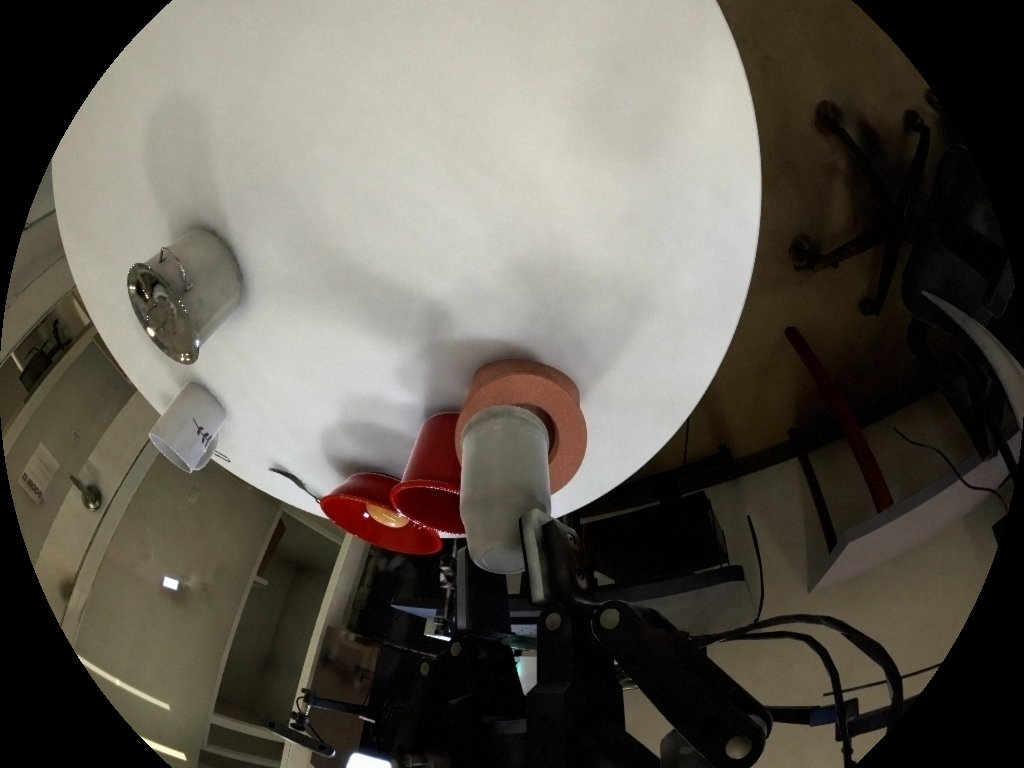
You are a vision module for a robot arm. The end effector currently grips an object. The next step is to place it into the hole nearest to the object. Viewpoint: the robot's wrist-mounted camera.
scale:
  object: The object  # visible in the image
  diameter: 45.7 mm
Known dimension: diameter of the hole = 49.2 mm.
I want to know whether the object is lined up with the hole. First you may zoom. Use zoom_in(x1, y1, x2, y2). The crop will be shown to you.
zoom_in(350, 360, 610, 620)
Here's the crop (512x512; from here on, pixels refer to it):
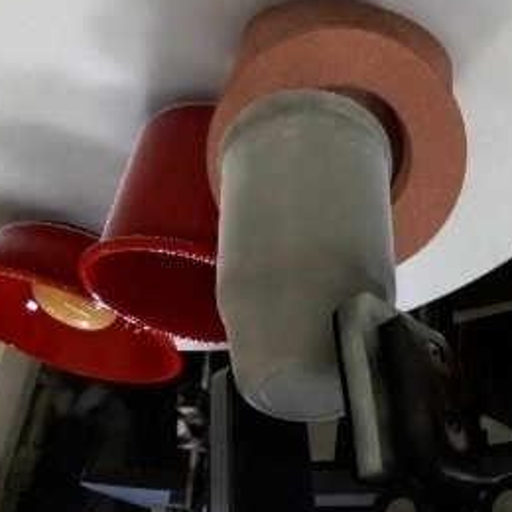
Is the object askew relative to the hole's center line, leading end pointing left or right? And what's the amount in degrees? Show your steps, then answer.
Leading end at [304, 159]
50 mm back along its center line: [306, 305]
If it were straight, that would be at [308, 209]
The difference has a component of 2.2 px left
At about 4.92 px/mm, that's 2.2 / 4.92 = 0.4 mm
Its back end leans asin(0.4 / 50) = 0° that way
Final answer: 0°
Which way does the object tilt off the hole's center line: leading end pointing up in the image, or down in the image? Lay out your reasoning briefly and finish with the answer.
Leading end at [304, 159]
50 mm back along its center line: [306, 305]
If it were straight, that would be at [308, 209]
The difference has a component of 104.9 px down in the image
At about 4.56 px/mm, that's 104.9 / 4.56 = 23.0 mm
Its back end leans asin(23.0 / 50) = 27° that way, so its leading end points up in the image
Final answer: Up
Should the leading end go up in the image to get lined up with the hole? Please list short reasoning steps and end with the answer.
Leading end at [304, 159], hole at [338, 158]
Gap along the axis ≈ 42.5 mm
Pushed straight in, it lands at [302, 133]
Its miss has a component of 25.8 px up in the image
Scale that way ≈ 2.99 px/mm
Offset = 25.8 / 2.99 = 8.6 mm
Final answer: No
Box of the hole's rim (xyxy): [263, 84, 412, 230]
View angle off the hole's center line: 12°
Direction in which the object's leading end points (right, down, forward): [-0.02, -0.50, 0.87]
